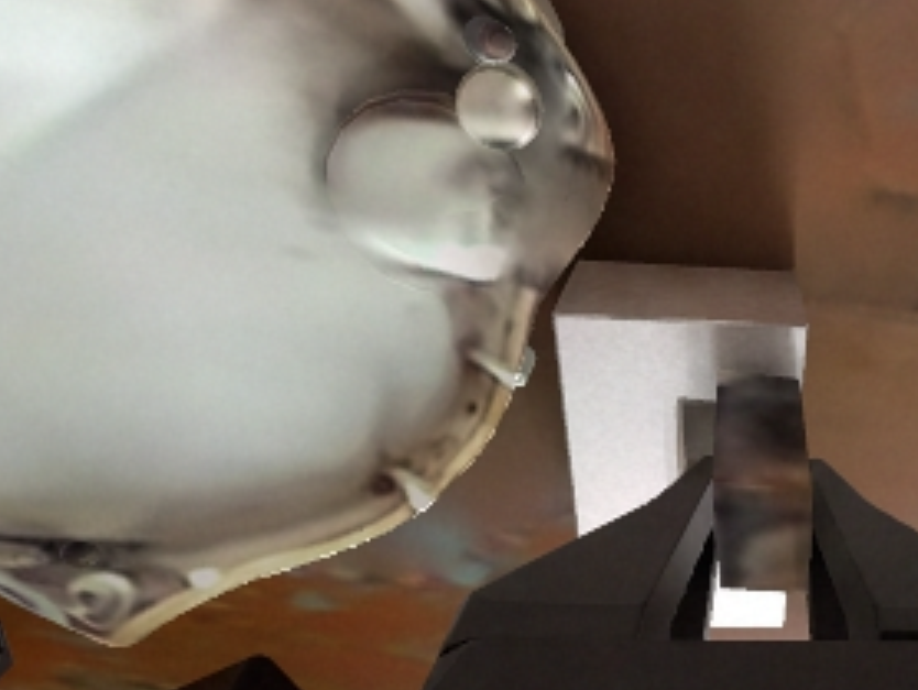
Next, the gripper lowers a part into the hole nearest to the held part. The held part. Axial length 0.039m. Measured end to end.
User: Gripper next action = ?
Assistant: Move the part 8 mm to the left and 9 mm further from the camera. Then slide it straight in.
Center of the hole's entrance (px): [724, 461]
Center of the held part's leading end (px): [757, 429]
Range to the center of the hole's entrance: 18.1 cm
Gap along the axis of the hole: 1 mm
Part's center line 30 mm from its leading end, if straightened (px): [762, 507]
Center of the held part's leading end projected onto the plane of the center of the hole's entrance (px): [757, 427]
